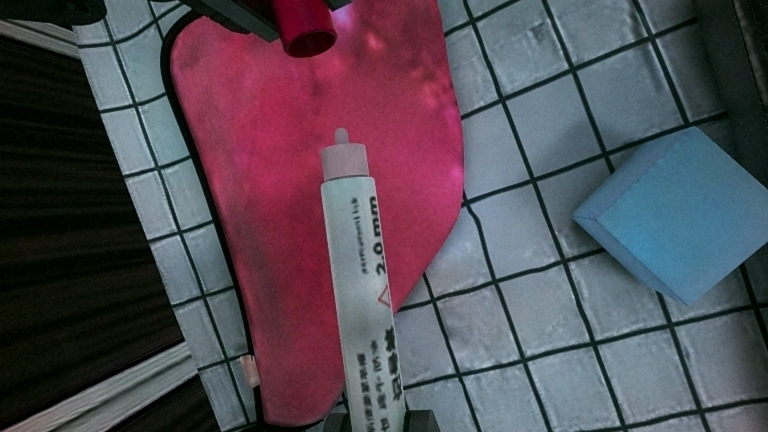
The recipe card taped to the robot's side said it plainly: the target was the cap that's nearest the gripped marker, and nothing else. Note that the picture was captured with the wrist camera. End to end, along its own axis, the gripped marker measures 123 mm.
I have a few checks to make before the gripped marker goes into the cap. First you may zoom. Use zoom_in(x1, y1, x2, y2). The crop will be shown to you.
zoom_in(180, 0, 520, 340)
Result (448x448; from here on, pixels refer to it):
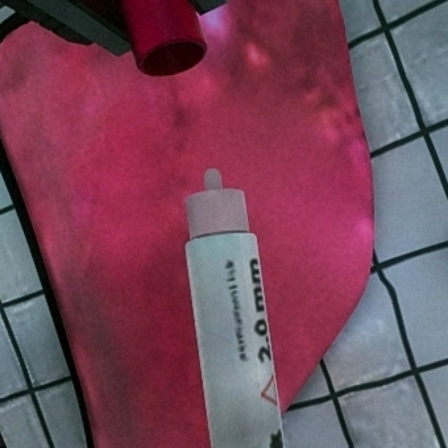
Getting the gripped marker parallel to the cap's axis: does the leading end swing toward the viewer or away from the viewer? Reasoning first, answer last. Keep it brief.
If it were straight, the gripped marker would be seen about 76° from end-on
It's seen about 74° from end-on
Its rear end leans 76 - 74 = 2° toward the viewer, so its leading end points away from the viewer
=> toward
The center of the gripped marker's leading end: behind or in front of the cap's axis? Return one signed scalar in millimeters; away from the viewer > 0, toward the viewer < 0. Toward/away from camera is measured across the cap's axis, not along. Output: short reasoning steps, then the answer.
Leading end at (211, 168), cap at (173, 59)
Gap along the axis ≈ 26.7 mm
Pushed straight in, it lands at (172, 49)
Its miss has a component of 9.9 px toward the viewer
Scale that way ≈ 2.21 px/mm
Offset = 9.9 / 2.21 = 4.5 mm
=> -4.5
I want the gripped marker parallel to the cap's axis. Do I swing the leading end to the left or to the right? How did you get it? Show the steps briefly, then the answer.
Leading end at (211, 168)
50 mm back along its center line: (242, 403)
If it were straight, that would be at (284, 392)
The difference has a component of 42.9 px to the left
At about 4.77 px/mm, that's 42.9 / 4.77 = 9.0 mm
Its rear end leans asin(9.0 / 50) = 10° that way, so its leading end points to the right
=> left
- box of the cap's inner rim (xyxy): [142, 41, 203, 75]
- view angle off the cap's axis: 65°
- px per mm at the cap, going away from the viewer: 2.1
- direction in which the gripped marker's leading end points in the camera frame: [-0.14, -0.99, 0.04]
